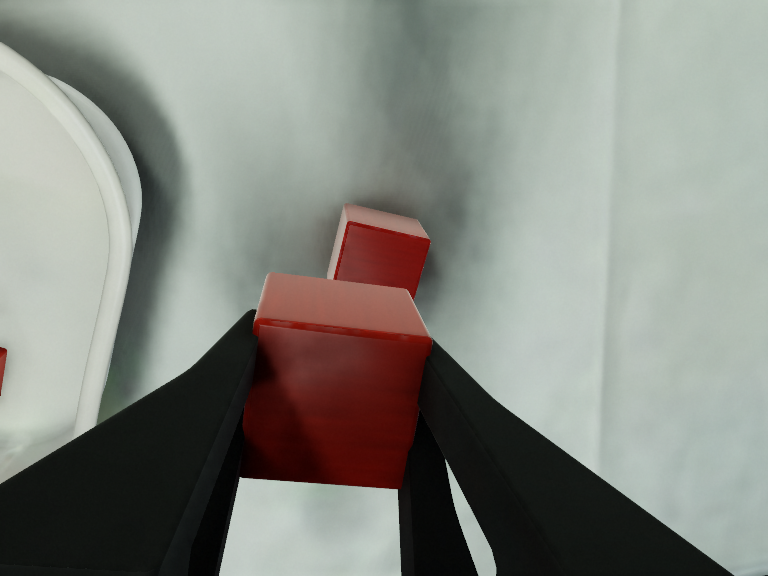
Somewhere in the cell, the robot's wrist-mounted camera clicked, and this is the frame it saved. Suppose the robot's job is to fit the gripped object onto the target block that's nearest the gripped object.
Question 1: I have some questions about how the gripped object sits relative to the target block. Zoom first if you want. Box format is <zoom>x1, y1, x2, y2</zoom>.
<zoom>120, 100, 530, 510</zoom>
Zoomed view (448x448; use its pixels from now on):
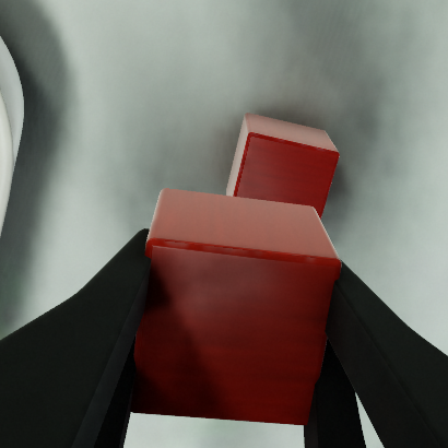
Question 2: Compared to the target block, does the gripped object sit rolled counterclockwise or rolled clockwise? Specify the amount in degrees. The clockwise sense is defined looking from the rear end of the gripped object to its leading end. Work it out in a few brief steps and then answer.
Across its leading end, its midline runs from (152, 259) to (303, 275)
Matched to the target block, that would run from (153, 253) to (301, 281)
So it's rolled about 5° counterclockwise
=> Counterclockwise, 5 degrees
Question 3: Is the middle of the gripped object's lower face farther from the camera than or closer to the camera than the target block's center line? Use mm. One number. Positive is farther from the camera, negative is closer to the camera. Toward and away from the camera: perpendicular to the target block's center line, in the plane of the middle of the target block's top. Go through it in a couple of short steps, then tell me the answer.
Leading end at (229, 267), target block at (283, 188)
Gap along the axis ≈ 79.9 mm
Pushed straight on, it lands at (225, 160)
Its miss has a component of 37.2 px closer to the camera
Scale that way ≈ 2.93 px/mm
Offset = 37.2 / 2.93 = 12.7 mm
=> -12.7
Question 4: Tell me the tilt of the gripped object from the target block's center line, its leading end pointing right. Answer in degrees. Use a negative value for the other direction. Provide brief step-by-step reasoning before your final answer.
Leading end at (229, 267)
30 mm back along its center line: (233, 337)
If it were straight, that would be at (232, 345)
The difference has a component of 2.9 px right
At about 6.05 px/mm, that's 2.9 / 6.05 = 0.5 mm
Its rear end leans asin(0.5 / 30) = 1° that way, so its leading end points left
=> -1
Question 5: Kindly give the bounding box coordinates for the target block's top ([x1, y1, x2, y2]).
[226, 131, 341, 240]
